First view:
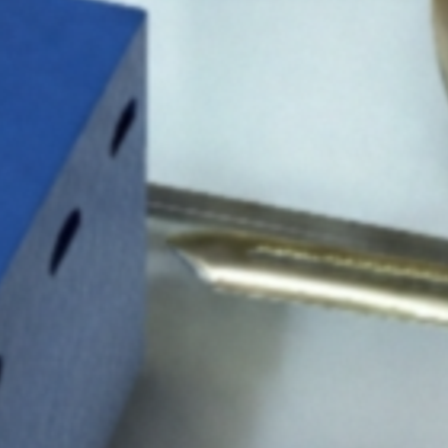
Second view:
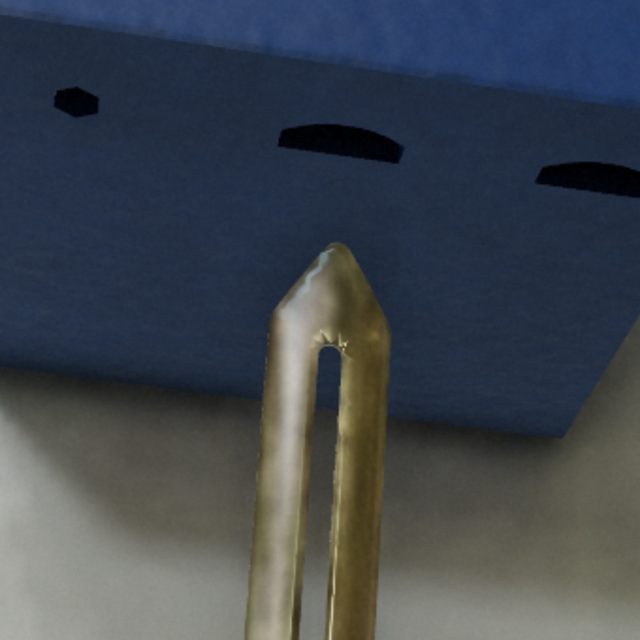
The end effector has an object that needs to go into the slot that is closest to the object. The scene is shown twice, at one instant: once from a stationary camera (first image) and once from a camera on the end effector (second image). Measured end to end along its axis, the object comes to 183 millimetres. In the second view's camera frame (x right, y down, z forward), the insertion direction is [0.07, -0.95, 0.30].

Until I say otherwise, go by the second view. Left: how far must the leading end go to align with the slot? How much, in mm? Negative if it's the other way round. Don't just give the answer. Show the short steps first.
Leading end at (338, 244), slot at (342, 140)
Gap along the axis ≈ 11.6 mm
Pushed straight in, it lands at (347, 120)
Its miss has a component of 3.7 px right
Scale that way ≈ 12.06 px/mm
Offset = 3.7 / 12.06 = 0.3 mm
=> 0.3

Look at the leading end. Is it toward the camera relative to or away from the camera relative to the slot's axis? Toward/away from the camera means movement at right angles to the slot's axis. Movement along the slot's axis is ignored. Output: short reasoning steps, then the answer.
The second view: leading end at (338, 244), slot at (342, 140)
The first view: leading end at (166, 239), slot at (64, 238)
Let g be the gap along the axis, d the offset away from the second view's camera, and s the offset to the right in the second view
s ≈ 0.3 mm
In the second view it looks 8.0 mm out along the axis: 0.82 g + 0.57 d = 8.0
In the first view it looks -2.1 mm across the axis (down is positive): 0.66 d - 0.75 s = -2.1
Solving: g = 11.7 mm, d = -2.8 mm
=> toward

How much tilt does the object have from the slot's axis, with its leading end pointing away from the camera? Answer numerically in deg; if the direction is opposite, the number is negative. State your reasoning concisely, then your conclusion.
Leading end at (338, 244)
30 mm back along its center line: (311, 591)
If it were straight, that would be at (310, 592)
The difference has a component of 1.1 px toward the camera
At about 4.77 px/mm, that's 1.1 / 4.77 = 0.2 mm
Its rear end leans asin(0.2 / 30) = 0° that way
=> 0
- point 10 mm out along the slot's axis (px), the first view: (151, 256)
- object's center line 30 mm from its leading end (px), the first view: (431, 292)
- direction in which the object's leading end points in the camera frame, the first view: [-0.98, -0.20, 0.03]
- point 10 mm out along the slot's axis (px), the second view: (334, 245)
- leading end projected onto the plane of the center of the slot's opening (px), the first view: (64, 218)
